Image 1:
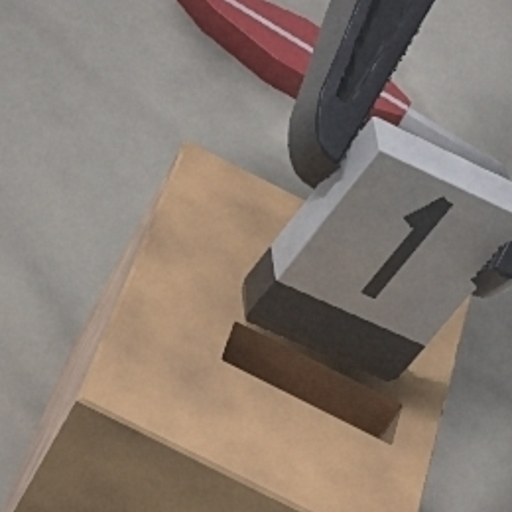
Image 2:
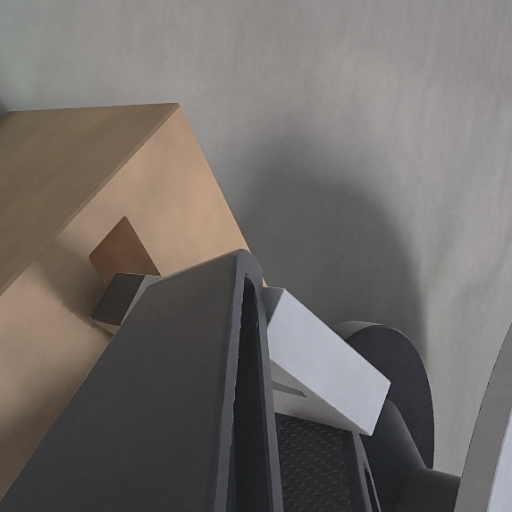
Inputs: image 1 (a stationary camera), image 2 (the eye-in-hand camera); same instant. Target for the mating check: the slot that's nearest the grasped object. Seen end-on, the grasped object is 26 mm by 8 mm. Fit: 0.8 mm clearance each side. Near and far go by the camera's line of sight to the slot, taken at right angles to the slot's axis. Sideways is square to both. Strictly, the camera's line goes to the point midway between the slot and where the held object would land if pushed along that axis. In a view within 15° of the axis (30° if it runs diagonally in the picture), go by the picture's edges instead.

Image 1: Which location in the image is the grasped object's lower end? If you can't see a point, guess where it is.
(314, 337)
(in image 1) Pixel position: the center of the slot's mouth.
(312, 382)
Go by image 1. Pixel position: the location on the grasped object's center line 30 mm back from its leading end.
(433, 193)
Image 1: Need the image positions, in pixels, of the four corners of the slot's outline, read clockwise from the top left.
(234, 320), (402, 404), (392, 445), (220, 359)
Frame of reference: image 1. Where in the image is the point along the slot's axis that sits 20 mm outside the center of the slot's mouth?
(373, 287)
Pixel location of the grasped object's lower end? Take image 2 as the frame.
(156, 335)
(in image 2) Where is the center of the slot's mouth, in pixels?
(147, 300)
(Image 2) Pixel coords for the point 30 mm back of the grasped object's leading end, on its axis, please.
(301, 361)
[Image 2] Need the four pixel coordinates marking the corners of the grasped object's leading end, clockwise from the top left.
(109, 271), (217, 349), (198, 391), (84, 318)
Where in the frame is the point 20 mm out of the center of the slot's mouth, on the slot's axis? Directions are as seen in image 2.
(247, 315)
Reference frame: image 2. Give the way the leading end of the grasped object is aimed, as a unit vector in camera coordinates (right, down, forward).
[-0.72, -0.04, 0.69]
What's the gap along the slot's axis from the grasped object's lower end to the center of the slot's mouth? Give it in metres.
0.004 m
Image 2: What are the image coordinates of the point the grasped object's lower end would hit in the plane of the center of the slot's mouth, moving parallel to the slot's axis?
(138, 331)
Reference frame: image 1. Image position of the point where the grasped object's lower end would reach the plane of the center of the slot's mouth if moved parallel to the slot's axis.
(303, 355)
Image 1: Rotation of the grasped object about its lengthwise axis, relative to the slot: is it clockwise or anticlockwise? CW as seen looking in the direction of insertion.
anticlockwise
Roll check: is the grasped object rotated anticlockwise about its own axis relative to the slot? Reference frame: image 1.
yes
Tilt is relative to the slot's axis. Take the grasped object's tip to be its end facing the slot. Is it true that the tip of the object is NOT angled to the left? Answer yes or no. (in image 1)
no
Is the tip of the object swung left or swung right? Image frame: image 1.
It's swung left.
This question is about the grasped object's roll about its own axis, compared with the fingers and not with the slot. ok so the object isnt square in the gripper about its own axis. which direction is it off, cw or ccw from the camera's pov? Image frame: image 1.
ccw
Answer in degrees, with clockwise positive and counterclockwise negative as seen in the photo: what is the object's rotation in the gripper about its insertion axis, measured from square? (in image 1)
-18°
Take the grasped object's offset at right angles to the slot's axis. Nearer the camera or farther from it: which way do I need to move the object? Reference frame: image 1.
Nearer the camera.
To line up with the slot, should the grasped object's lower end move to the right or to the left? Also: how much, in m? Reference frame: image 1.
right, 0.003 m
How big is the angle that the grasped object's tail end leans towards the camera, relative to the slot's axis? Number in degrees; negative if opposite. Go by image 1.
-7
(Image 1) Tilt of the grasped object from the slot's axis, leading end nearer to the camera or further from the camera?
nearer
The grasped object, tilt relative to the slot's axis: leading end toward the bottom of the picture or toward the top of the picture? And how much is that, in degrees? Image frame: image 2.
0°
